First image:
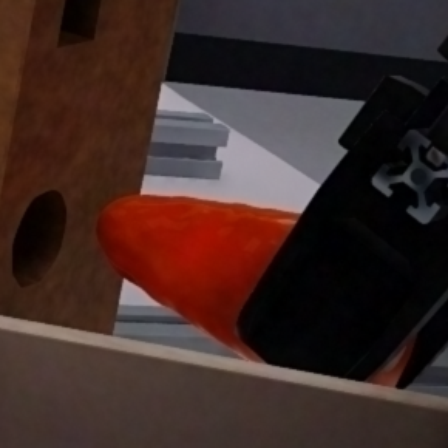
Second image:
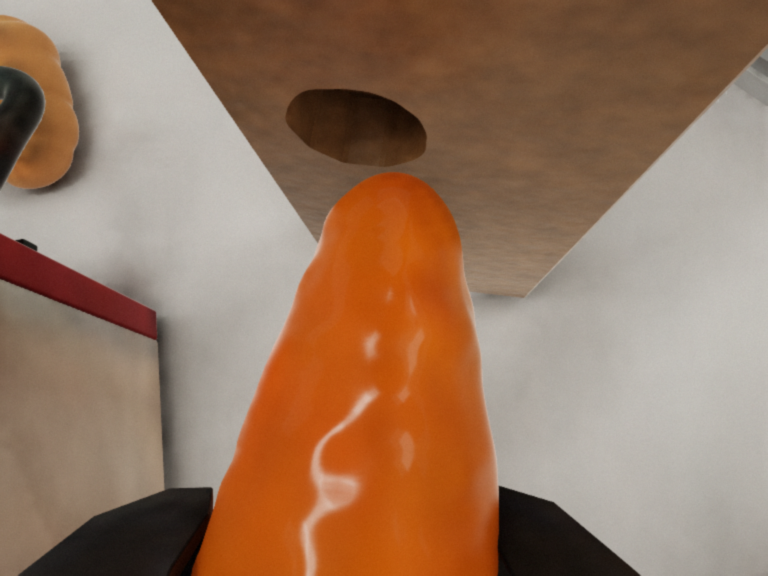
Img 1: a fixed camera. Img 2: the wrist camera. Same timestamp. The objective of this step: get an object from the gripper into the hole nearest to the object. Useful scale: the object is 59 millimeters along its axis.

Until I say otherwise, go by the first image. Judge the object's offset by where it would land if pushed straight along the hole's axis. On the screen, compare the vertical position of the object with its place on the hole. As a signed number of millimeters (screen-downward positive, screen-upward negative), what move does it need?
+6.7 mm

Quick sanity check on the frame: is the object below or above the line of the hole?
Above

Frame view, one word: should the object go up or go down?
down

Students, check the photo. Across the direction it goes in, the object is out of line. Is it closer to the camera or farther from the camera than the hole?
Farther
